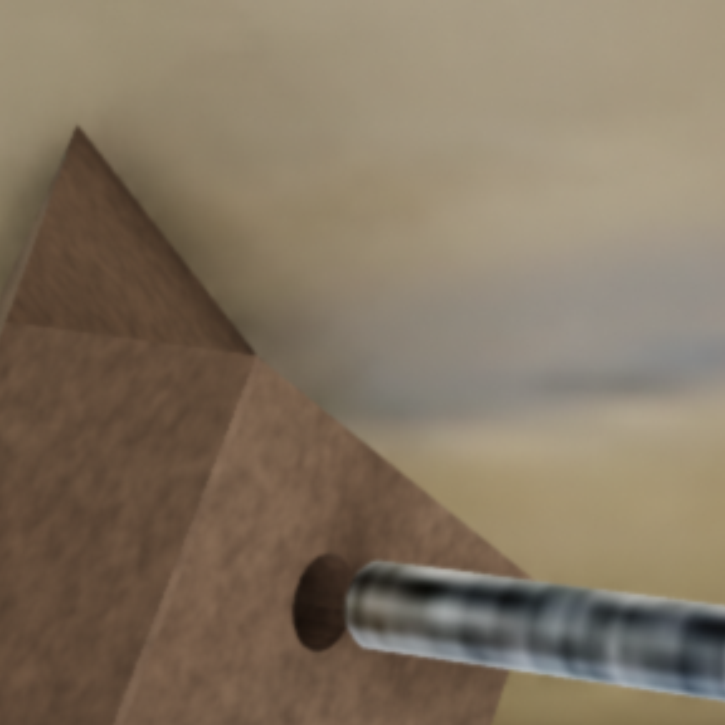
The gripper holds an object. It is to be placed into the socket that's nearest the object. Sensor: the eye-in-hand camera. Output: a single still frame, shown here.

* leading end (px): (363, 602)
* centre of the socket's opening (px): (324, 602)
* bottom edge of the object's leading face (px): (356, 646)
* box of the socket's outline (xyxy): [292, 553, 354, 651]
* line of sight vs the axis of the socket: 54°
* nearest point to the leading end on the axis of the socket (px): (352, 607)

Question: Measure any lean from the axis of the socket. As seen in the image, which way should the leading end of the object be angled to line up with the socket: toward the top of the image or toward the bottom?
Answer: top

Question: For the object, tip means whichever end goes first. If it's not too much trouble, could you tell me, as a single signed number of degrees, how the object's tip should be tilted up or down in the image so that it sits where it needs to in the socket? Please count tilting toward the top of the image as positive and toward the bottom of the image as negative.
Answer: +2°

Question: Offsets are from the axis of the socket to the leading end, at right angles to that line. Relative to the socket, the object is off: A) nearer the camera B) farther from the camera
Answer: B

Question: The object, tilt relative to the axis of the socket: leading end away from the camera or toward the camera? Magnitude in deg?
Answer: 1° toward

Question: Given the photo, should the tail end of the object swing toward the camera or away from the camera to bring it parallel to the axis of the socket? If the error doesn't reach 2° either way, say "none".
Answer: none
